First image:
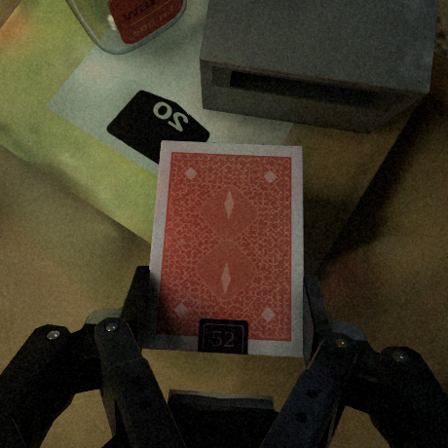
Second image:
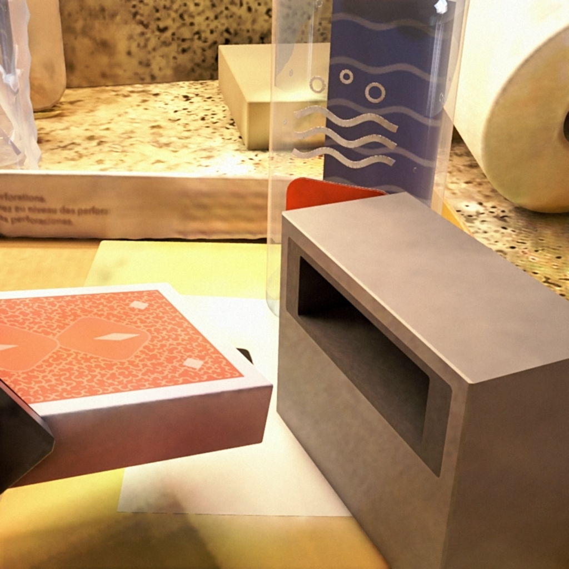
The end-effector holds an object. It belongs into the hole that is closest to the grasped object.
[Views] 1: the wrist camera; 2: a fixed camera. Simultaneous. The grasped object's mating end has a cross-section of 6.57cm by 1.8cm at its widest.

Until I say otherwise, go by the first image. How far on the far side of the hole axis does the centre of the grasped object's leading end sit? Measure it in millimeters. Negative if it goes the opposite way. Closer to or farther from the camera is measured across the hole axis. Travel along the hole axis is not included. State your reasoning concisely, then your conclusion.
The first image: leading end at (231, 149), hole at (304, 90)
The second image: leading end at (211, 355), hole at (354, 341)
Let g be the gap along the axis, d the offset away from the first image's camera, and s the offset to the right in the first image
s ≈ -29.7 mm
In the first image it looks 31.2 mm out along the axis: 0.94 g + 0.34 d + 0.02 s = 31.2
In the second image it looks -5.4 mm across the axis (down is positive): 0.85 d + 0.52 s = -5.4
Solving: g = 29.5 mm, d = 11.8 mm
Answer: +11.8
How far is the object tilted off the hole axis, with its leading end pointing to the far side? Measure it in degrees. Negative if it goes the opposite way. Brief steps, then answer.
If it were straight, the object would be seen about 78° from end-on
It's seen about 68° from end-on
Its tail end leans 78 - 68 = 10° to the near side, so its leading end points to the far side
Answer: +10
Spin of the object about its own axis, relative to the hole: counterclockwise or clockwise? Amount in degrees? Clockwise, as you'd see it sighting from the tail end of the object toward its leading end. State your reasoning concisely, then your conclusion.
Across its leading end, its midline runs from (163, 146) to (299, 152)
Matched to the hole, that would run from (162, 146) to (299, 153)
So it's rolled about 2° counterclockwise
Answer: 2 degrees counterclockwise
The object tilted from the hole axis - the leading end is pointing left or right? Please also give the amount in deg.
7 degrees left
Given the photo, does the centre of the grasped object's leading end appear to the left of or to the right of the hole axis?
left
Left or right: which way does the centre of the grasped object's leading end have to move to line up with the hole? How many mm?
29.7 mm right
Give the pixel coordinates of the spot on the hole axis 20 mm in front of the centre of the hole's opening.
(298, 132)
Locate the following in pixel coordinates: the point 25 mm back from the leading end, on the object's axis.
(229, 199)
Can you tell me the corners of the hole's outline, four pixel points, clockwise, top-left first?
(231, 70), (388, 94), (371, 107), (229, 86)
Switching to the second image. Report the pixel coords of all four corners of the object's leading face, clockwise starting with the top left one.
(168, 280), (275, 384), (263, 444), (161, 332)
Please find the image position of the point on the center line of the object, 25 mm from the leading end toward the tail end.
(129, 364)
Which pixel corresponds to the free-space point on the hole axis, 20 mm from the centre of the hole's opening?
(286, 357)
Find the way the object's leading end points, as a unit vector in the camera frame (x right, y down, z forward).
[0.84, -0.06, 0.54]
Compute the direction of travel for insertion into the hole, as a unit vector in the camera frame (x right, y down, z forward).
[0.91, -0.18, 0.38]
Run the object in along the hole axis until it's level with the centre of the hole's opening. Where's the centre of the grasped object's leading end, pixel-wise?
(305, 334)
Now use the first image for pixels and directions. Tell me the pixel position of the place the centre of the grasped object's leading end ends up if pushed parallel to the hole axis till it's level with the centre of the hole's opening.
(240, 90)
